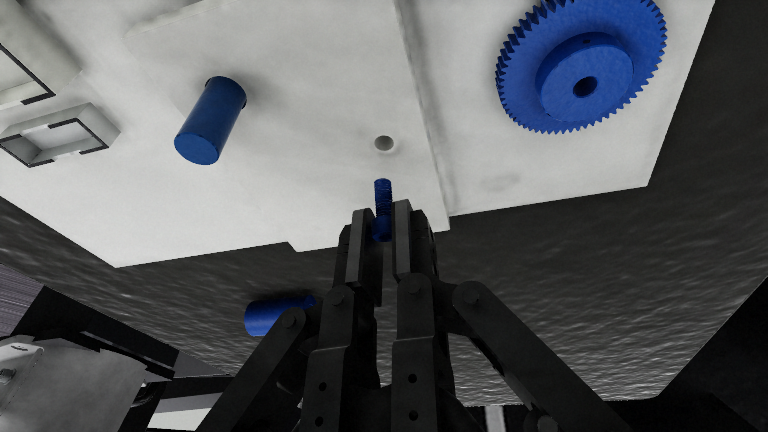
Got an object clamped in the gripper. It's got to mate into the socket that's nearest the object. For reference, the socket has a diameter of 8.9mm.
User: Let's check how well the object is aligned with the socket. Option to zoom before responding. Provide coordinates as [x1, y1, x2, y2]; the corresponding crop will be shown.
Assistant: [330, 110, 460, 240]
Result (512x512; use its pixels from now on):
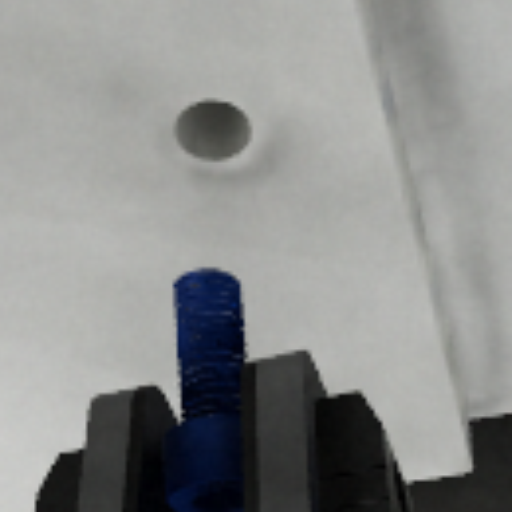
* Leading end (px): [207, 284]
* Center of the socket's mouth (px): [213, 132]
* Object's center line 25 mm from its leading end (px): [221, 488]
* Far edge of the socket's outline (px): [211, 161]
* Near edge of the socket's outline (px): [214, 101]
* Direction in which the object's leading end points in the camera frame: [-0.06, -0.92, 0.40]
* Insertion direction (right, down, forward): [0.03, -0.77, 0.63]
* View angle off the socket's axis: 39.7°

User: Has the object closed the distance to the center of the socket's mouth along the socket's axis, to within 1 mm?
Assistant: No
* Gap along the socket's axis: 20.2 mm
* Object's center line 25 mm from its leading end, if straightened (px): [199, 457]
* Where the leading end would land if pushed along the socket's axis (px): [212, 166]
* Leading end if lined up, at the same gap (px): [207, 250]

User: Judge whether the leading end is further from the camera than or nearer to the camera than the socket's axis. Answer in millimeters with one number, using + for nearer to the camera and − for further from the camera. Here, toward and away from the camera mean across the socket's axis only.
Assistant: -5.4

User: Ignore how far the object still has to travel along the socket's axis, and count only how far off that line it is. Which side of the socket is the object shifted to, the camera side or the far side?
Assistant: The far side, 5.4 mm.

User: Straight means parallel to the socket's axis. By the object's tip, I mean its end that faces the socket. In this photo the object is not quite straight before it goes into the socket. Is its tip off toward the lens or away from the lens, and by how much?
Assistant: Toward the lens, 15.7°

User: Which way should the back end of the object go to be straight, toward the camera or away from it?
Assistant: Toward the camera, by 15.7°.
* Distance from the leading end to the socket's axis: 5.4 mm
